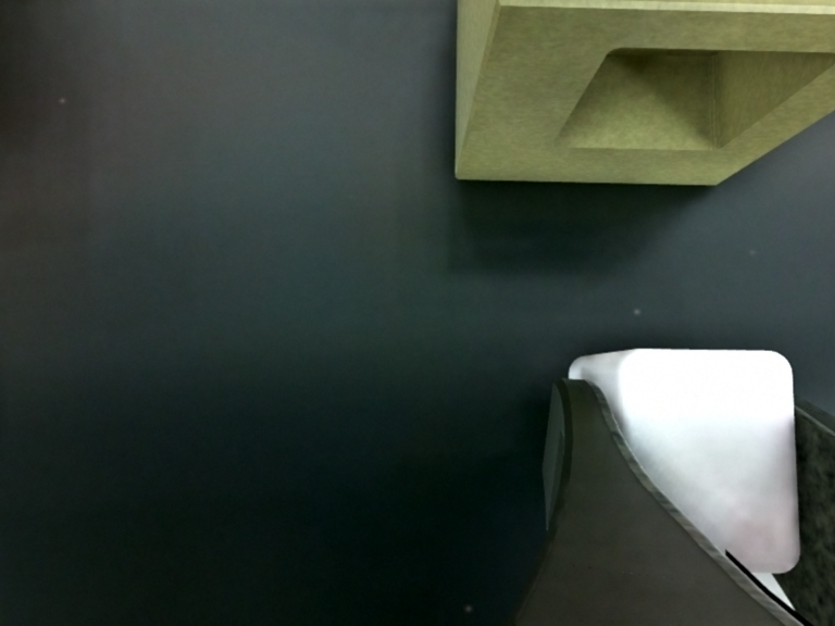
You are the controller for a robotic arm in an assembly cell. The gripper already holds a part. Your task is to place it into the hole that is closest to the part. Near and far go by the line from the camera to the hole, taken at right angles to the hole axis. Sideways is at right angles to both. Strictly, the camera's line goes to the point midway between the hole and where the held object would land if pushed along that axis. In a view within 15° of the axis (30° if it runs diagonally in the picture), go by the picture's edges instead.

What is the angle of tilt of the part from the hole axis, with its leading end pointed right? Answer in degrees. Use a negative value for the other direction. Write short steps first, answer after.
Leading end at (665, 353)
20 mm back along its center line: (668, 472)
If it were straight, that would be at (667, 471)
The difference has a component of 0.8 px right
At about 6.34 px/mm, that's 0.8 / 6.34 = 0.1 mm
Its back end leans asin(0.1 / 20) = 0° that way
Answer: 0
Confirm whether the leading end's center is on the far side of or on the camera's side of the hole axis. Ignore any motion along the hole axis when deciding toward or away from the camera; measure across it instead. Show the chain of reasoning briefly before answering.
Leading end at (665, 353), hole at (674, 108)
Gap along the axis ≈ 34.3 mm
Pushed straight in, it lands at (661, 160)
Its miss has a component of 50.5 px away from the camera
Scale that way ≈ 2.19 px/mm
Offset = 50.5 / 2.19 = 23.1 mm
Answer: Far side
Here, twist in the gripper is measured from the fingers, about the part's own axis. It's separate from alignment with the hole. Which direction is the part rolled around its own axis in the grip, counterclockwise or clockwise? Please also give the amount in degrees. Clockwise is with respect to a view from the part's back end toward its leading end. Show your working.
Across its leading end, its midline runs from (593, 352) to (737, 354)
Square in the fingers, that would run from (592, 352) to (738, 354)
So it's rolled about 1° clockwise
Answer: 1° clockwise
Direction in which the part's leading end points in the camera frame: [0.01, -0.99, 0.10]
